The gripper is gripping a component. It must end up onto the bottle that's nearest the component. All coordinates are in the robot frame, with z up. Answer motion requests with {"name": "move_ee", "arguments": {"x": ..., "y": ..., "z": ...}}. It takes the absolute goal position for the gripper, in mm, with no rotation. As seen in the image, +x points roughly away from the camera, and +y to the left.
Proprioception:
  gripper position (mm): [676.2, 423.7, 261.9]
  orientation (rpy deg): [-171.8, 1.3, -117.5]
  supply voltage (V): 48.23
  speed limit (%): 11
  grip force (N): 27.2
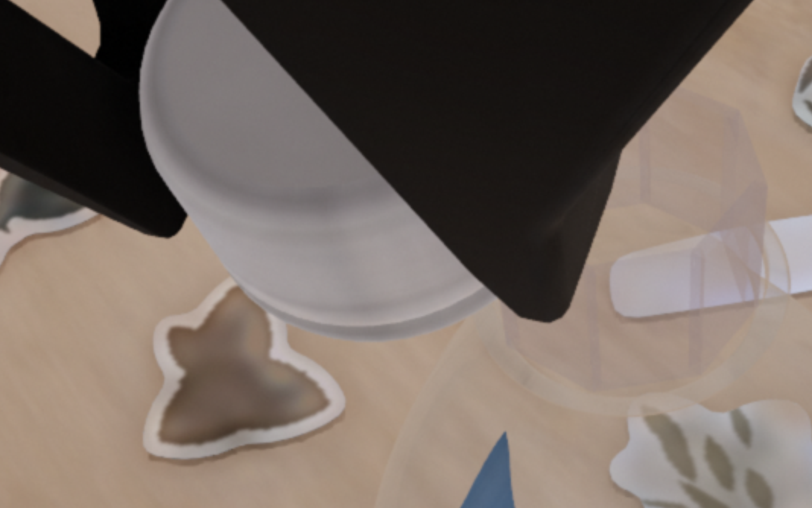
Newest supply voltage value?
48.23 V

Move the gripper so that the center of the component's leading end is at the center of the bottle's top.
{"name": "move_ee", "arguments": {"x": 680.3, "y": 403.0, "z": 255.5}}
